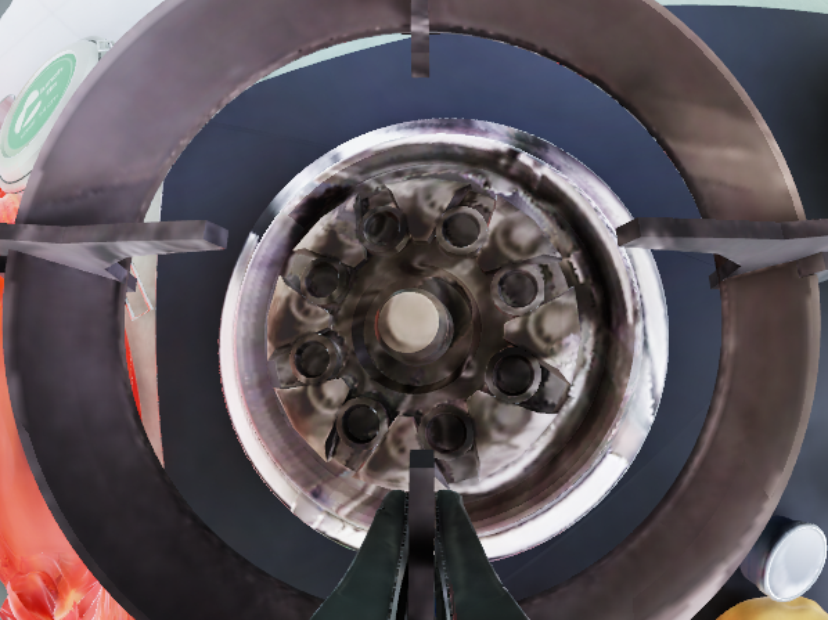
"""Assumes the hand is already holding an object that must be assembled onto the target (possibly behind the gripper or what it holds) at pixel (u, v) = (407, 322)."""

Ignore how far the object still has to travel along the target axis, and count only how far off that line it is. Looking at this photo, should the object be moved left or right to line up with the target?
It should be moved left.
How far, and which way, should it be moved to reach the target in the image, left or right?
14.6 mm left
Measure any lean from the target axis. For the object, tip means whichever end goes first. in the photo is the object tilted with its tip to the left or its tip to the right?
left
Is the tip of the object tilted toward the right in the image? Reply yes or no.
no
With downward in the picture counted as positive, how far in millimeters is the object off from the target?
-2.7 mm
